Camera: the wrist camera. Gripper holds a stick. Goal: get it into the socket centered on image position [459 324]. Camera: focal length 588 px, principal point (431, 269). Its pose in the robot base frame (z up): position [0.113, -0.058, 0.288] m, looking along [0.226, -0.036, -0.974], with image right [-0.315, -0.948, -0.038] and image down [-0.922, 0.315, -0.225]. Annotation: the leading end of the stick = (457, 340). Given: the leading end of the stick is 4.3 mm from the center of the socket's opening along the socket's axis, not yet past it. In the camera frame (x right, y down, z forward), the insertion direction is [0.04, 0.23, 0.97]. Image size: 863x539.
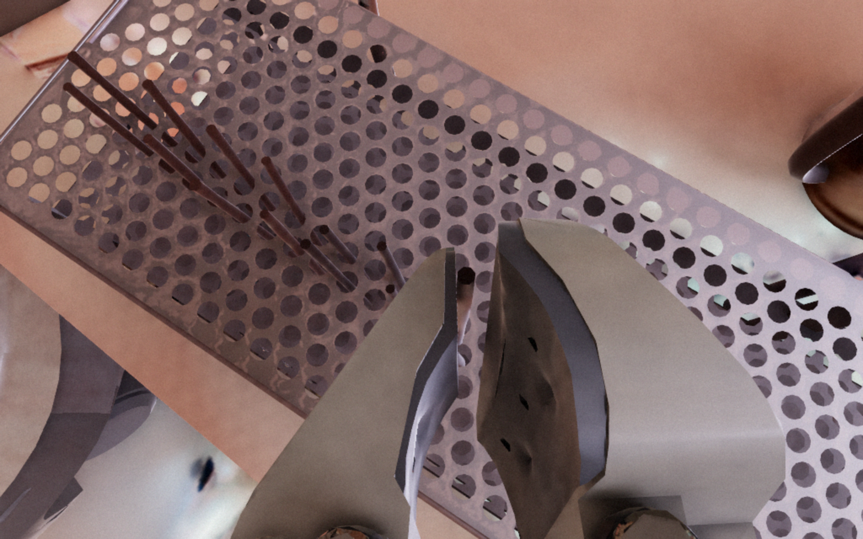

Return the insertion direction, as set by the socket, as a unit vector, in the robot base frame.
[0.00, 0.00, -1.00]
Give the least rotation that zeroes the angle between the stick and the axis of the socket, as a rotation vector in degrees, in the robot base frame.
[0, 2, 0]
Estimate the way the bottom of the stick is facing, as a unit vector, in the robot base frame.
[0.03, 0.00, -1.00]
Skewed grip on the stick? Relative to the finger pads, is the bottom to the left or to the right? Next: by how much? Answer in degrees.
0°
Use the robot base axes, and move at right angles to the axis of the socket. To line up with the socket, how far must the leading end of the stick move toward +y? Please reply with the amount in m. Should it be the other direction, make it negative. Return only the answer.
-0.0027
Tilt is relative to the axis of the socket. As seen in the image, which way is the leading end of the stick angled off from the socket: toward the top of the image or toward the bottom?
top
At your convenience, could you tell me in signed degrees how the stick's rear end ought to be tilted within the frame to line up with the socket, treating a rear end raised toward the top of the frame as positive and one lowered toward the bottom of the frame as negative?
+2°
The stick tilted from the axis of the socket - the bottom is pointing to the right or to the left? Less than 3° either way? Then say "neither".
neither
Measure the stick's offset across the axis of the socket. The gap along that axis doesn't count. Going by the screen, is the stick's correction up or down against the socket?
The correction is up on the screen.
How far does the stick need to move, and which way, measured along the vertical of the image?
6.3 mm toward the top
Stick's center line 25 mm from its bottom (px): (458, 334)
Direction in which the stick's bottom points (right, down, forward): [0.03, 0.20, 0.98]
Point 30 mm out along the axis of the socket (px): (460, 310)
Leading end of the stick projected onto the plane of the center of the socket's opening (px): (457, 342)
